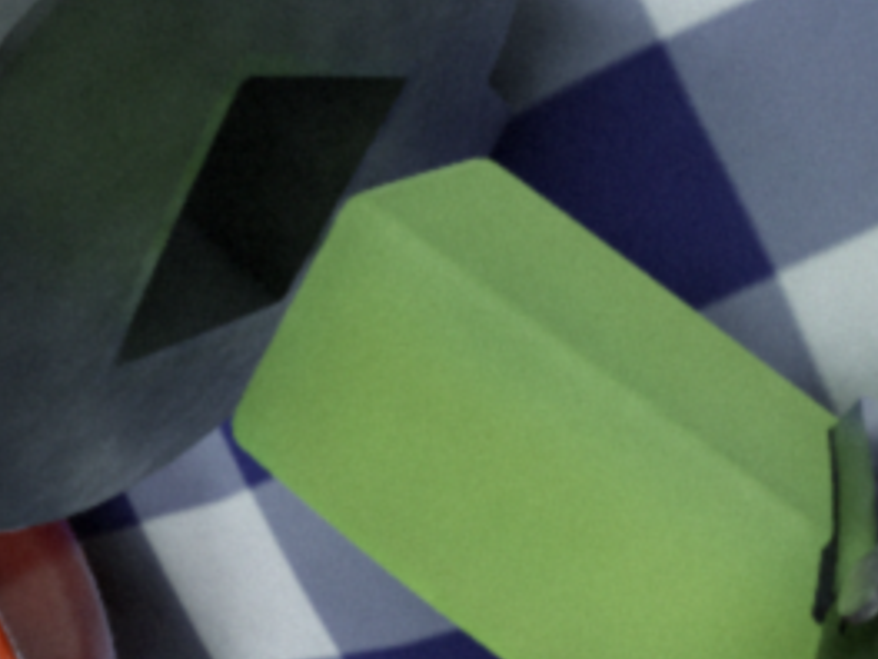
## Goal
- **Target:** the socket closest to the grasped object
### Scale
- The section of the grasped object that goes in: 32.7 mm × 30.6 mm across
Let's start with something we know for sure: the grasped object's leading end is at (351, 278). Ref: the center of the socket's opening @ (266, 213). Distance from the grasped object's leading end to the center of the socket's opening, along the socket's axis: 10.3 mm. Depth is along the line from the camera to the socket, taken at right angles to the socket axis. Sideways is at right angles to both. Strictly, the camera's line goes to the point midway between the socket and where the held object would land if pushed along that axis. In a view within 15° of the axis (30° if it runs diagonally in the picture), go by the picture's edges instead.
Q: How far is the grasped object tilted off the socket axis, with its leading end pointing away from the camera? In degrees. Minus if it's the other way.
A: -0.7
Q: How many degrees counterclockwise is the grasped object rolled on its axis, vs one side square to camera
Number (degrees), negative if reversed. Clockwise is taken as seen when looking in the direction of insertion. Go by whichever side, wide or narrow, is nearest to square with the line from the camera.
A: 30.1
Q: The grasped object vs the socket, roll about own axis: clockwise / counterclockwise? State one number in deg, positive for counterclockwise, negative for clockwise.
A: 2.0
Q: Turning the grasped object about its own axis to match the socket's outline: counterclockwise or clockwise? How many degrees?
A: 2.0 degrees clockwise
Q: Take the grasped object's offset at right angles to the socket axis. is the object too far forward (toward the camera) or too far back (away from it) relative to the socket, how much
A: too far back, 5.4 mm
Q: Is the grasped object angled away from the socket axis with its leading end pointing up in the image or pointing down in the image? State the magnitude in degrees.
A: 0.4 degrees down
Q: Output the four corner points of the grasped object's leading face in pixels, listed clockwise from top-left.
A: (345, 186), (471, 146), (355, 340), (217, 424)
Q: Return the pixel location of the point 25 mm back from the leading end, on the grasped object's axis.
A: (535, 422)
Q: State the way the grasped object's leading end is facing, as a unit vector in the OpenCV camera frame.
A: [-0.78, -0.57, 0.26]
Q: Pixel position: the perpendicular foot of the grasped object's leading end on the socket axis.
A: (338, 272)
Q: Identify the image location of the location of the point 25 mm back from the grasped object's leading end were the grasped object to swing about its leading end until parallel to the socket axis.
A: (534, 423)
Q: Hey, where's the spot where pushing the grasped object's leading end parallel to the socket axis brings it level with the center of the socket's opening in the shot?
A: (283, 222)
